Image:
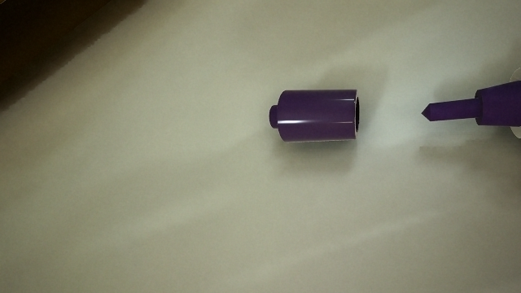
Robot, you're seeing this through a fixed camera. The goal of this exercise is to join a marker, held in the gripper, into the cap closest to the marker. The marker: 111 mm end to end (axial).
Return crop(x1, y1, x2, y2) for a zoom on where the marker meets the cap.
crop(241, 0, 521, 280)
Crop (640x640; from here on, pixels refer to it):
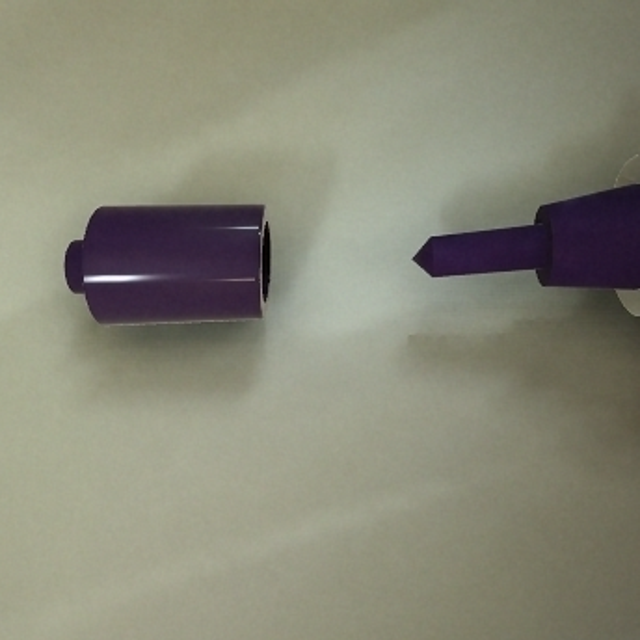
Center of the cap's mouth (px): (266, 262)
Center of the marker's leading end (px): (411, 259)
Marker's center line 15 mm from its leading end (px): (579, 242)
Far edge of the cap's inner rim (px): (270, 262)
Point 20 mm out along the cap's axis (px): (443, 257)
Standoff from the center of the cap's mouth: 1.67 cm
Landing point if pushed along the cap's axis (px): (265, 263)
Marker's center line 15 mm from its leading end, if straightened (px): (575, 254)
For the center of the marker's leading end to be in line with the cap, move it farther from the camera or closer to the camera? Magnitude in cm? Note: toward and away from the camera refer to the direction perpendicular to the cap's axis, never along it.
Hard to tell from this view: somewhere between 0.80 cm closer and 0.30 cm farther. A closer look or another angle would help.
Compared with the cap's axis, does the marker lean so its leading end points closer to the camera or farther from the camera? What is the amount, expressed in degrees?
Farther, 4°
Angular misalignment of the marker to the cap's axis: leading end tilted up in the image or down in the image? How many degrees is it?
Down, 5°
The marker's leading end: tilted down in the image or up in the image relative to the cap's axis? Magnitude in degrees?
Down, 5°
